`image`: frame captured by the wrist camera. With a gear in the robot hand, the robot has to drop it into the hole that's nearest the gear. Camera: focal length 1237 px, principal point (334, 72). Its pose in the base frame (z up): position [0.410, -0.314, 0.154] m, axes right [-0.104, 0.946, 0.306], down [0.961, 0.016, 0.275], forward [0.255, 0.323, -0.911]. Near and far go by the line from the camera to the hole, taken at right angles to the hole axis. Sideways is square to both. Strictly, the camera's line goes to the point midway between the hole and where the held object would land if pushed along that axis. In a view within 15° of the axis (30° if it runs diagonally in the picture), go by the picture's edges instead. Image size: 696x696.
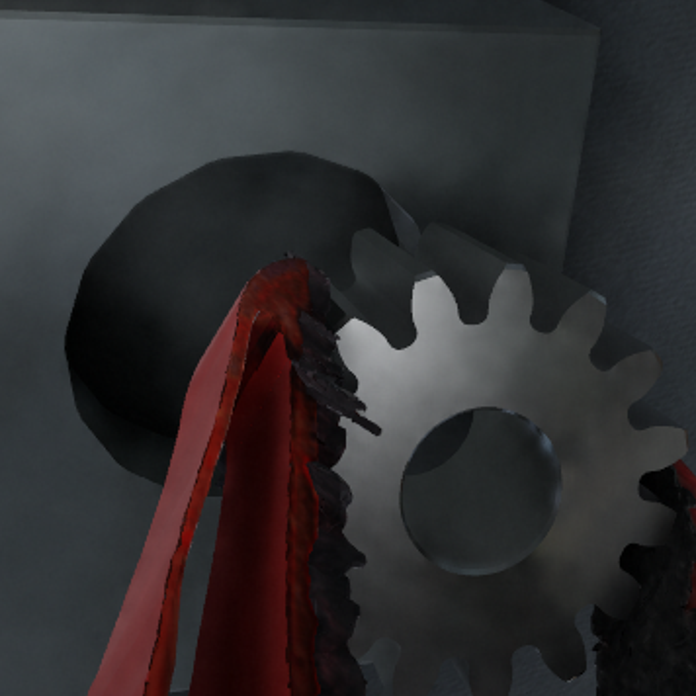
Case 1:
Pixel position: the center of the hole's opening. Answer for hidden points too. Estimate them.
(259, 331)

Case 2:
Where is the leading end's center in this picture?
(409, 408)

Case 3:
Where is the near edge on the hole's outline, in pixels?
(164, 183)

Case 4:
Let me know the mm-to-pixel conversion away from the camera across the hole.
7.5

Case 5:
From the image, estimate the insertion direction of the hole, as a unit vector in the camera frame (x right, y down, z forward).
[-0.31, -0.28, 0.91]

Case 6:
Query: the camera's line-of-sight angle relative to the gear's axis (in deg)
23

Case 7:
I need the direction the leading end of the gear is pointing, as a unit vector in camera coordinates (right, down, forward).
[-0.21, -0.04, 0.98]

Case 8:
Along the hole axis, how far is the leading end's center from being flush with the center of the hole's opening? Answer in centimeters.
1.02 cm

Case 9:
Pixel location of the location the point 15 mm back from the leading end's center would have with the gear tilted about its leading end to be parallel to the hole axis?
(462, 485)

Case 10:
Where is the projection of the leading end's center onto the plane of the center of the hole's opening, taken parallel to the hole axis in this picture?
(378, 364)

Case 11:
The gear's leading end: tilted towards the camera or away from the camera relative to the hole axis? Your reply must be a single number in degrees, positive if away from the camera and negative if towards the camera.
+15

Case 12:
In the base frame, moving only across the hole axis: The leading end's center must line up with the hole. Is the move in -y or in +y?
-y

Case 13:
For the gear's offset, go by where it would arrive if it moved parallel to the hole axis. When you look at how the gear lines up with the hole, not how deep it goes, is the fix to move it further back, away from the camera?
No

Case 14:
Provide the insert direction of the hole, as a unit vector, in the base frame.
[0.00, 0.00, -1.00]

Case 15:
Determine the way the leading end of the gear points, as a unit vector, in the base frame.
[0.23, 0.12, -0.96]

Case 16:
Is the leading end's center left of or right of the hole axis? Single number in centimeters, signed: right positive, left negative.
+0.99

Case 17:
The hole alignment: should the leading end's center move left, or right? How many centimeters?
0.99 cm left
